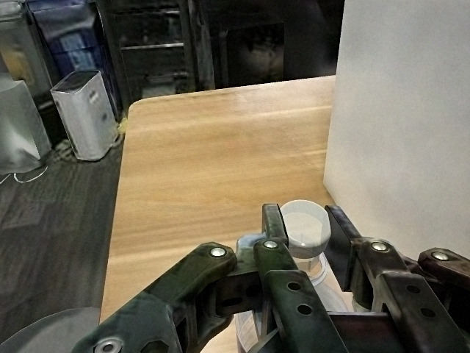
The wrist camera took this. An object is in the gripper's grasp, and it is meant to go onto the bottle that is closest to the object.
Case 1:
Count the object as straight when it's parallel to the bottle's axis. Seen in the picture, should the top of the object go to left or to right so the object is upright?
left
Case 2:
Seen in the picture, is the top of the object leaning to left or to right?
right
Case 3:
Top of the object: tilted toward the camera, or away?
Toward
